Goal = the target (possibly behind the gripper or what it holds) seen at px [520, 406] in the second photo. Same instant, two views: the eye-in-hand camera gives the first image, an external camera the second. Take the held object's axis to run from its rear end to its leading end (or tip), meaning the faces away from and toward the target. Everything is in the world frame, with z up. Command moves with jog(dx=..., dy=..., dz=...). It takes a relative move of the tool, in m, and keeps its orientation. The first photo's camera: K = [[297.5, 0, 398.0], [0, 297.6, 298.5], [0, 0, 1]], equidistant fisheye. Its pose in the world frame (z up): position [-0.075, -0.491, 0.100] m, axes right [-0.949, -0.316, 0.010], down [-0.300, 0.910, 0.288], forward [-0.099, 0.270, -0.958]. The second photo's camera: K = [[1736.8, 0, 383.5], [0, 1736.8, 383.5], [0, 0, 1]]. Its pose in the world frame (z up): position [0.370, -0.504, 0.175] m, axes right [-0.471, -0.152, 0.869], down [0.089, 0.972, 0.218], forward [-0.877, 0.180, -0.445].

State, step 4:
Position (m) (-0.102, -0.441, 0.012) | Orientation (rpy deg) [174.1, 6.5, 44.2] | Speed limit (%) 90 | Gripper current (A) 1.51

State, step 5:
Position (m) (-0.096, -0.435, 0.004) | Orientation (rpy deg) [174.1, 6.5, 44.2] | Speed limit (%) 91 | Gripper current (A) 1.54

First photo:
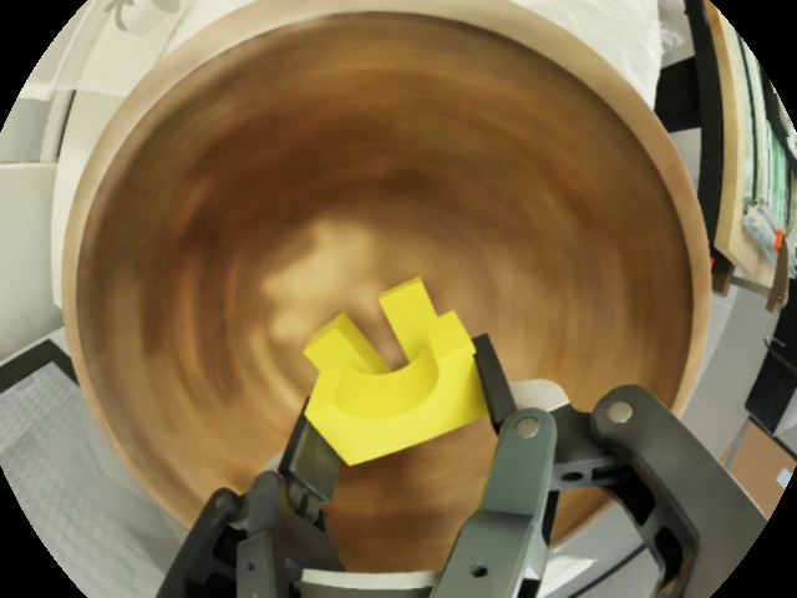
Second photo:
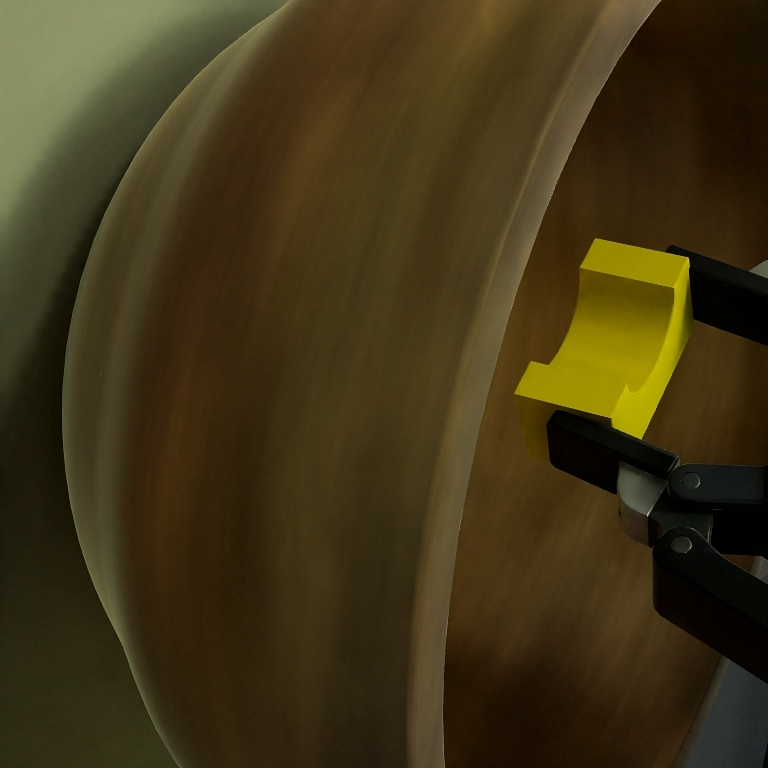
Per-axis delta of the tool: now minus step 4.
(0.006, 0.006, -0.008)

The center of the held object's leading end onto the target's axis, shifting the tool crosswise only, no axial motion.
jog(dx=0.005, dy=0.019, dz=0.000)
